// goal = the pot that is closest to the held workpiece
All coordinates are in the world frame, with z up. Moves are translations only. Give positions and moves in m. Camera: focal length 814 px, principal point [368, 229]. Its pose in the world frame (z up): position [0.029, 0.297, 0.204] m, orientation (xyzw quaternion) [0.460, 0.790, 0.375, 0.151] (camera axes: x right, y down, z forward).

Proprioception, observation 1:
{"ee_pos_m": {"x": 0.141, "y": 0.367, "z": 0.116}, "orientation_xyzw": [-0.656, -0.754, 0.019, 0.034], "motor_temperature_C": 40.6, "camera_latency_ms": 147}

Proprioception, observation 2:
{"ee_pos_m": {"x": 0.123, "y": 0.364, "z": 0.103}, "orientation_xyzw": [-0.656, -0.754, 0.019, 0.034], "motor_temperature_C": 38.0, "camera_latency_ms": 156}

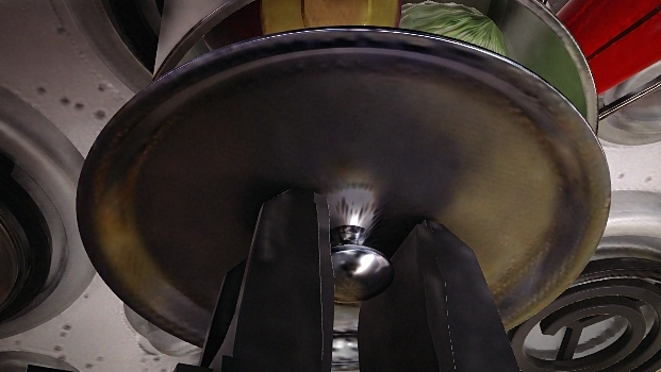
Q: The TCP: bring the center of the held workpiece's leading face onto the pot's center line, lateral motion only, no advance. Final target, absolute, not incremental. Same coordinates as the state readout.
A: {"x": 0.120, "y": 0.370, "z": 0.103}
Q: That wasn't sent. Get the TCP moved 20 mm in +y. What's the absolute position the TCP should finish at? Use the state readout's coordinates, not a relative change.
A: {"x": 0.123, "y": 0.384, "z": 0.103}
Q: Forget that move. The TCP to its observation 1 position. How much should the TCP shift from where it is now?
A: {"x": 0.018, "y": 0.003, "z": 0.013}
